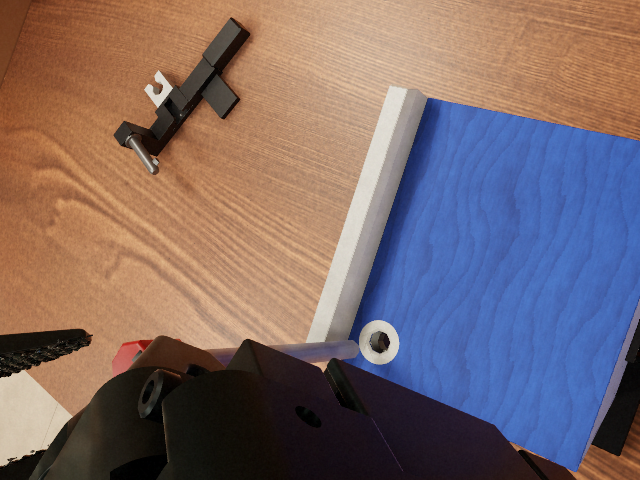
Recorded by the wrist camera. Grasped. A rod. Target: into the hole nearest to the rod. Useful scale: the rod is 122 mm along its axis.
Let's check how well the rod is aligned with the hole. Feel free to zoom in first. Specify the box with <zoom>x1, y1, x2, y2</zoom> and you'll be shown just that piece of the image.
<zoom>320, 300, 420, 400</zoom>
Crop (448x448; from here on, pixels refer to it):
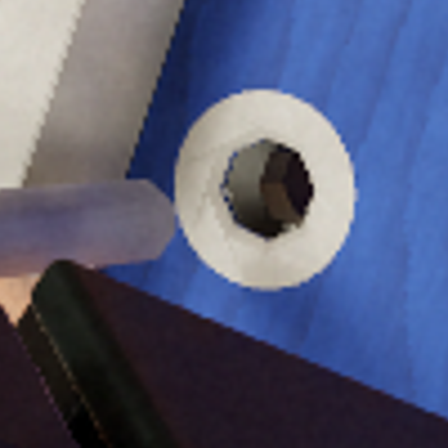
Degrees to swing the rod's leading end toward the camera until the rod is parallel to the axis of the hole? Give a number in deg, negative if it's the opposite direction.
1
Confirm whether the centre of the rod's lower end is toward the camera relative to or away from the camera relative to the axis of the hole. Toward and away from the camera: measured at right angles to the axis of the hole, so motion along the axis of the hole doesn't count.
away
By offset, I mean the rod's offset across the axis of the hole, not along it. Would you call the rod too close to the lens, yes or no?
No
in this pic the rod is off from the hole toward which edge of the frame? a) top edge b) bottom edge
b
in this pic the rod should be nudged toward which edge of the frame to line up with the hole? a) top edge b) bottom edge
a
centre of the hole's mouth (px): (262, 189)
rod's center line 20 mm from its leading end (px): (60, 228)
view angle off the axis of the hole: 24°
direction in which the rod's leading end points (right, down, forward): [0.47, 0.12, 0.87]
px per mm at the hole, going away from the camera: 10.0
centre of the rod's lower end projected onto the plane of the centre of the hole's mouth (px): (206, 212)
